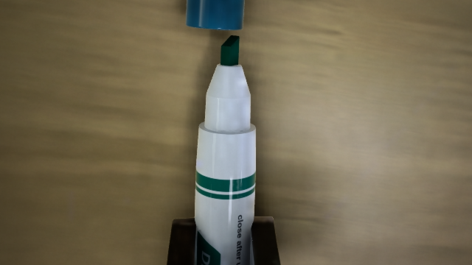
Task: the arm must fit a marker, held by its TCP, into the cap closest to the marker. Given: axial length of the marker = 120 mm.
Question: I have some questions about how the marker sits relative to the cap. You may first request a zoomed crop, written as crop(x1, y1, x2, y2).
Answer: crop(150, 10, 290, 150)
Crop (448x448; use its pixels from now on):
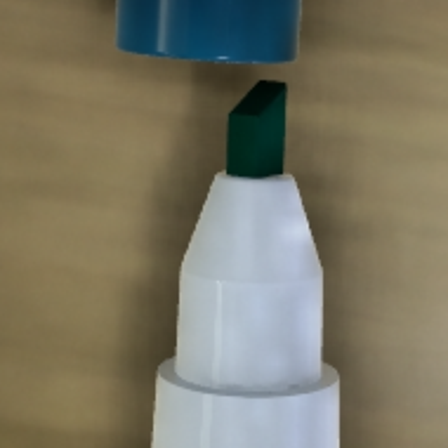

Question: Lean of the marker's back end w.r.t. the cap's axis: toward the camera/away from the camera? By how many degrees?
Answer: 0 deg

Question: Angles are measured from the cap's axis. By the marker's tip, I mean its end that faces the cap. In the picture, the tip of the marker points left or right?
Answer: left

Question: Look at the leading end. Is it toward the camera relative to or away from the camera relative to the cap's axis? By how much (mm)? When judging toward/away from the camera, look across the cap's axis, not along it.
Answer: Unclear from this view: probably between 5 mm toward and 9 mm away. A closer look or another angle would help.

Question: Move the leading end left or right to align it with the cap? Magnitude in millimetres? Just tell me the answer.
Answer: 5 mm left
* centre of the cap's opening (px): (206, 55)
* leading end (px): (264, 81)
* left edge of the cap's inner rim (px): (125, 50)
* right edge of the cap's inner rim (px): (287, 61)
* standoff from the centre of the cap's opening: 2 mm
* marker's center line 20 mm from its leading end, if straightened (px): (248, 318)
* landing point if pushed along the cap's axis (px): (265, 58)
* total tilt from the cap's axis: 2 deg
